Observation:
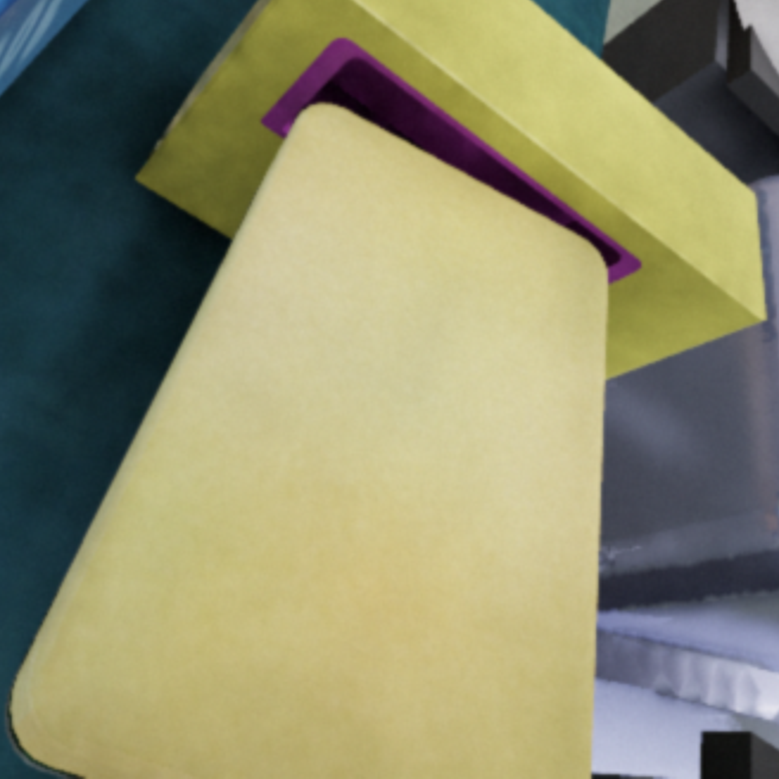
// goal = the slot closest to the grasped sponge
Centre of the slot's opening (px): [456, 195]
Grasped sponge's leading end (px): [439, 207]
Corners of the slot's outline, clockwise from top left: [355, 52], [626, 258], [534, 304], [281, 130]
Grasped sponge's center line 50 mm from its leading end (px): [389, 404]
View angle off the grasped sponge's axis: 45 degrees
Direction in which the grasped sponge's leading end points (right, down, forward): [0.20, -0.69, 0.70]
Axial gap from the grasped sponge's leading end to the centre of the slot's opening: 0.2 cm
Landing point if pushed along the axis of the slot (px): [441, 200]
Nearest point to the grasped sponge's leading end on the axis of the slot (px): [454, 202]
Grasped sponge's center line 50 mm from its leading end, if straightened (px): [382, 410]

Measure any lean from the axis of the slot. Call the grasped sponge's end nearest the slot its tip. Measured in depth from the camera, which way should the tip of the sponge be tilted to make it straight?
Toward the camera

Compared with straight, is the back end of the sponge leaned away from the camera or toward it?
Toward the camera

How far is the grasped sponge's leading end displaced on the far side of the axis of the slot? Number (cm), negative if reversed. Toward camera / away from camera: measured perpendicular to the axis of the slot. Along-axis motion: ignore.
0.3

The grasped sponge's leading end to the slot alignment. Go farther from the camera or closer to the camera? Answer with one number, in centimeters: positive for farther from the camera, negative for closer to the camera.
-0.3

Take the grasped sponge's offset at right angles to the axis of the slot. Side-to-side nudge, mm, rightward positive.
3 mm

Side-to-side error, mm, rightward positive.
-3 mm

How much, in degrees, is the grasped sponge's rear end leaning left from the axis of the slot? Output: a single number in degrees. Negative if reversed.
-1

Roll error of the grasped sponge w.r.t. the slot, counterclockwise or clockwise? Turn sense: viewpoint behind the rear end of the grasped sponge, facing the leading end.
Counterclockwise

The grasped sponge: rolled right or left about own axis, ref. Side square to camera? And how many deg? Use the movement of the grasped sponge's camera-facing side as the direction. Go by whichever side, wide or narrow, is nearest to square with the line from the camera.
Right, 19 degrees
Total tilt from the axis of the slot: 3 degrees
